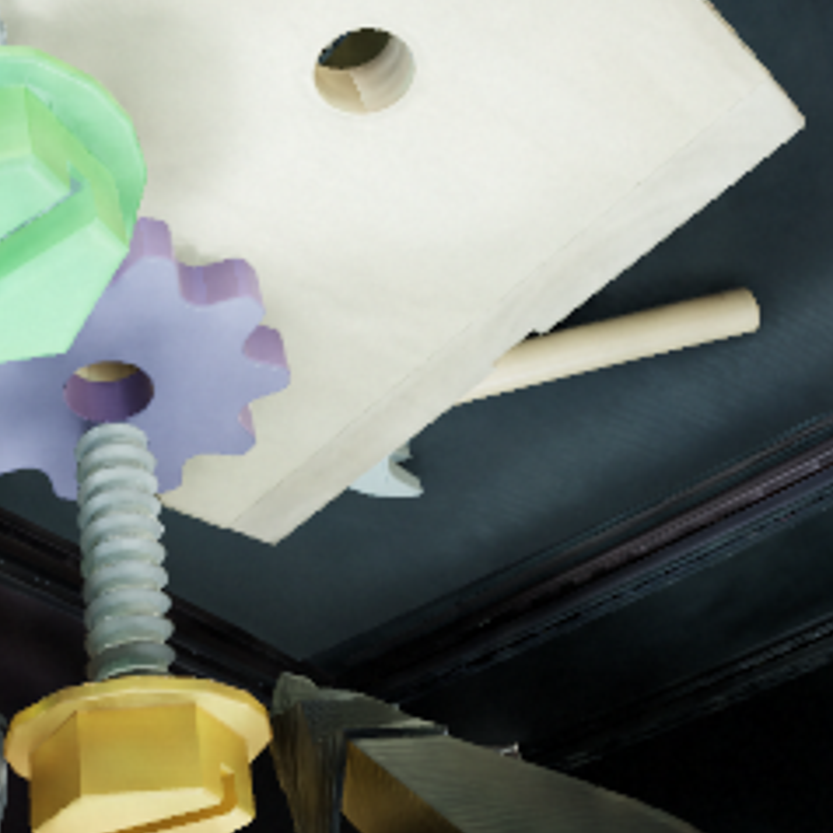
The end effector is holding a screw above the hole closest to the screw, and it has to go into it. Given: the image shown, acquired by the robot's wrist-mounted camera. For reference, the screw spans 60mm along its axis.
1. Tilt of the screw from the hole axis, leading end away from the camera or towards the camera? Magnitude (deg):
1° towards
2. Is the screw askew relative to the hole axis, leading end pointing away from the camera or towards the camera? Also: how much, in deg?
1° towards
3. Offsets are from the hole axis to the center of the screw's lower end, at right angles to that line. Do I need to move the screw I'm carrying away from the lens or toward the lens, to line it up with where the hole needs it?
I need to move it toward the lens.
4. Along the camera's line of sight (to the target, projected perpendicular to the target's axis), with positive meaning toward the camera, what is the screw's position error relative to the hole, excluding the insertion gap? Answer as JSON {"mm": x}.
{"mm": -4.4}
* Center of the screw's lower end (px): (111, 443)
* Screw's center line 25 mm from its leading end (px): (122, 586)
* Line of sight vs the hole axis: 47°
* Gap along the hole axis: 6.2 mm
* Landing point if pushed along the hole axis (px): (109, 412)
